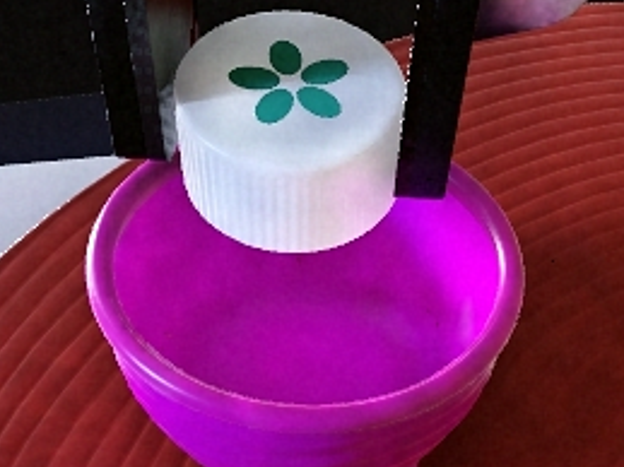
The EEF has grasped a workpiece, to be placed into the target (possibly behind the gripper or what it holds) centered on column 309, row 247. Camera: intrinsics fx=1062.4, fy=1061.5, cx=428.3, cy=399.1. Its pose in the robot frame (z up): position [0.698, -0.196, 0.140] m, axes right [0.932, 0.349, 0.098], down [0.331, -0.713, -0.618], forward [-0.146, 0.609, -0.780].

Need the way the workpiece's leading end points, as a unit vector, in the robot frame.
[-0.03, 0.10, -0.99]
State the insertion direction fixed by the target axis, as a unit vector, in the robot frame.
[0.00, 0.00, -1.00]
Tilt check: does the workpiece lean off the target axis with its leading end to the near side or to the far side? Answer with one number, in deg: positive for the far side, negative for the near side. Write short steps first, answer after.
Leading end at [293, 173]
10 mm back along its center line: [292, 118]
If it were straight, that would be at [293, 113]
The difference has a component of 5.1 px to the near side
At about 4.76 px/mm, that's 5.1 / 4.76 = 1.1 mm
Its top leans asin(1.1 / 10) = 6° that way, so its leading end points to the far side
Answer: 6
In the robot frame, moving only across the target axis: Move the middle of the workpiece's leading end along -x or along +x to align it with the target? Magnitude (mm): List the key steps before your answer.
Move right ≈ 2.3 mm, along [0.91, 0.41, 0.00]
Move to the far side ≈ -9.6 mm, along [-0.41, 0.91, 0.00]
x: 2.3 × 0.91 + -9.6 × -0.41 = 6.0 mm
Answer: 6.0 mm +x
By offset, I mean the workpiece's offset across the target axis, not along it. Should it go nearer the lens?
Yes
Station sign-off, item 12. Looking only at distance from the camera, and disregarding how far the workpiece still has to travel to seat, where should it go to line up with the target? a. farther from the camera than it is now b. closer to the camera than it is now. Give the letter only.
b
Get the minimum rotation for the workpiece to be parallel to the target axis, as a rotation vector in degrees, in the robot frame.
[-6, -2, 0]
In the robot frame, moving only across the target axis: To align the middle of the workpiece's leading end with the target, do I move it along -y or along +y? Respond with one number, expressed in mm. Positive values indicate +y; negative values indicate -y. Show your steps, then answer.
Move right ≈ 2.3 mm, along [0.91, 0.41, 0.00]
Move to the far side ≈ -9.6 mm, along [-0.41, 0.91, 0.00]
y: 2.3 × 0.41 + -9.6 × 0.91 = -7.8 mm
Answer: -7.8
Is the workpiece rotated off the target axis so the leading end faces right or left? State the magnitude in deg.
1° right
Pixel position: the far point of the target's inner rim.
[309, 124]
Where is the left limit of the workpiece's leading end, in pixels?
[184, 170]
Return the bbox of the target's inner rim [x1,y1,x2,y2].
[108, 125, 503, 401]
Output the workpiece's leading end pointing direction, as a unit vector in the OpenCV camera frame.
[-0.09, 0.53, 0.84]
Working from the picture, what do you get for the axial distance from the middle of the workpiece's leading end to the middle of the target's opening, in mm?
4.9
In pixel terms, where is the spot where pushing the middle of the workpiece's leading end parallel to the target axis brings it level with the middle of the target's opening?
[293, 200]
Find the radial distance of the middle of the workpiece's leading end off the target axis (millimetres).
9.9
